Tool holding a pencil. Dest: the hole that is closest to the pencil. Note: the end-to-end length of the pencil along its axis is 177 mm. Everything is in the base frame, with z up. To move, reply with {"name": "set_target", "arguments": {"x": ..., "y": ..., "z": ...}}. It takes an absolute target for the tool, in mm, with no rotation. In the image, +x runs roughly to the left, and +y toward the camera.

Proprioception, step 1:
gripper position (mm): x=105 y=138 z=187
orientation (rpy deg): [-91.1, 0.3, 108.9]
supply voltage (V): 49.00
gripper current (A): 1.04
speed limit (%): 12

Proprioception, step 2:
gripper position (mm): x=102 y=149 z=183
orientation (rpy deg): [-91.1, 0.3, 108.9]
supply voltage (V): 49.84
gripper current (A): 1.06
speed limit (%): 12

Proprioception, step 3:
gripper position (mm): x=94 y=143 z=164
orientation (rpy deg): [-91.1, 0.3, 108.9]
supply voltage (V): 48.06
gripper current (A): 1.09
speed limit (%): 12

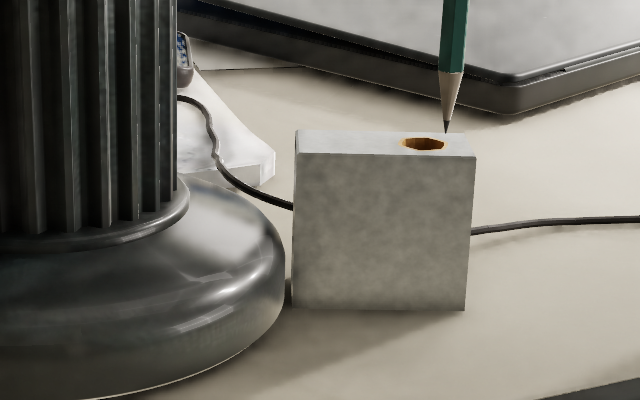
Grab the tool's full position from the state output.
x=94 y=143 z=164

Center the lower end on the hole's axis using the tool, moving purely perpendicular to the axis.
{"name": "set_target", "arguments": {"x": 100, "y": 139, "z": 164}}
